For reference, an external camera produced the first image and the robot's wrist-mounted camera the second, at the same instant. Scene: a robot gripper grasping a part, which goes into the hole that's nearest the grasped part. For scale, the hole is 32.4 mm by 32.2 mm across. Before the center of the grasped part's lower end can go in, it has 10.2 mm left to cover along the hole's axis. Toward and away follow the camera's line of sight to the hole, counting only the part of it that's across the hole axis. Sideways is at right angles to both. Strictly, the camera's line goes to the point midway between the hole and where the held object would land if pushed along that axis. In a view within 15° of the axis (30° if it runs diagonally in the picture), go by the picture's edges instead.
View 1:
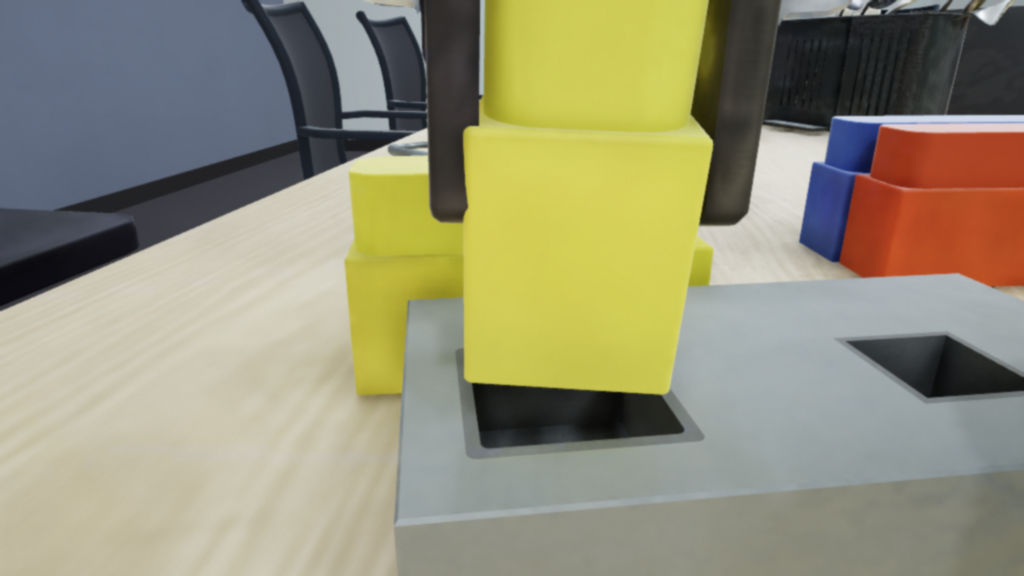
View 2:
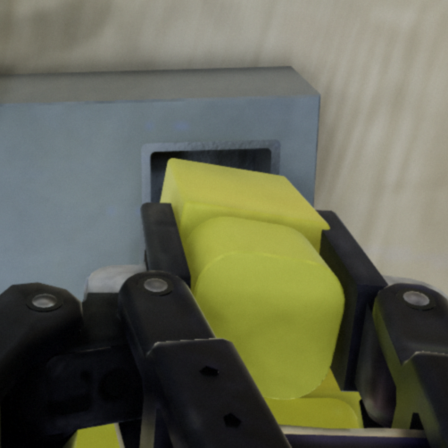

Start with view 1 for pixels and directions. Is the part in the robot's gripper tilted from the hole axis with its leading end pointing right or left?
Left
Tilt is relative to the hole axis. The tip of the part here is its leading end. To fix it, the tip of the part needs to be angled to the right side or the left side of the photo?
It needs to be angled to the right side.
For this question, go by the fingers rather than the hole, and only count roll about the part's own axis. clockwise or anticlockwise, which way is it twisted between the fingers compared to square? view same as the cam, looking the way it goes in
clockwise
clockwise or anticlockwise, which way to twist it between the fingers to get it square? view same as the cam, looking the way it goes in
anticlockwise
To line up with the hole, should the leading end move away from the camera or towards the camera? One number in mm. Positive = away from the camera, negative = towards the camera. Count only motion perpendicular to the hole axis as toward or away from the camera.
-0.5
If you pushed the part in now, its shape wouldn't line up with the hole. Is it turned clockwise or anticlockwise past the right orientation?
It's turned clockwise past it.
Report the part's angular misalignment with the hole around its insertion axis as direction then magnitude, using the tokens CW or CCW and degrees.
CW 11
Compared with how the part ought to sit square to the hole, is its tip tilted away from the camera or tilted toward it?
Away from the camera
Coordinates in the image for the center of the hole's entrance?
[564, 388]
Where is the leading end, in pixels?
[565, 334]
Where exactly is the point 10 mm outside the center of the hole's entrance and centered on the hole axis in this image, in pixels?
[566, 337]
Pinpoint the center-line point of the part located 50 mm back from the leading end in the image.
[590, 19]
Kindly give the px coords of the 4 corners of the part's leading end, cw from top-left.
[484, 287], [645, 296], [670, 396], [463, 383]
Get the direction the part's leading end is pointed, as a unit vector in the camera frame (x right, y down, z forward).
[-0.03, 0.88, 0.47]
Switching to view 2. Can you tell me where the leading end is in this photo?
[216, 224]
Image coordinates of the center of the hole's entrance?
[209, 205]
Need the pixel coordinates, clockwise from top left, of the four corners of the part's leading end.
[168, 156], [287, 176], [263, 290], [146, 271]
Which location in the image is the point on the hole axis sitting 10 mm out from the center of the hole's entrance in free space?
[215, 222]
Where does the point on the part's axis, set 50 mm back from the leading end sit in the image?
[255, 307]
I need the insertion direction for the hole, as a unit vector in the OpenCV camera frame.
[-0.02, -0.29, 0.96]
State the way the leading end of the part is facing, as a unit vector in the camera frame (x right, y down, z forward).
[0.00, -0.17, 0.99]
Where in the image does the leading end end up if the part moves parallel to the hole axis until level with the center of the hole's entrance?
[210, 207]
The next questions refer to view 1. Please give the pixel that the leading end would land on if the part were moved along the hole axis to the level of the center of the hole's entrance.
[563, 386]
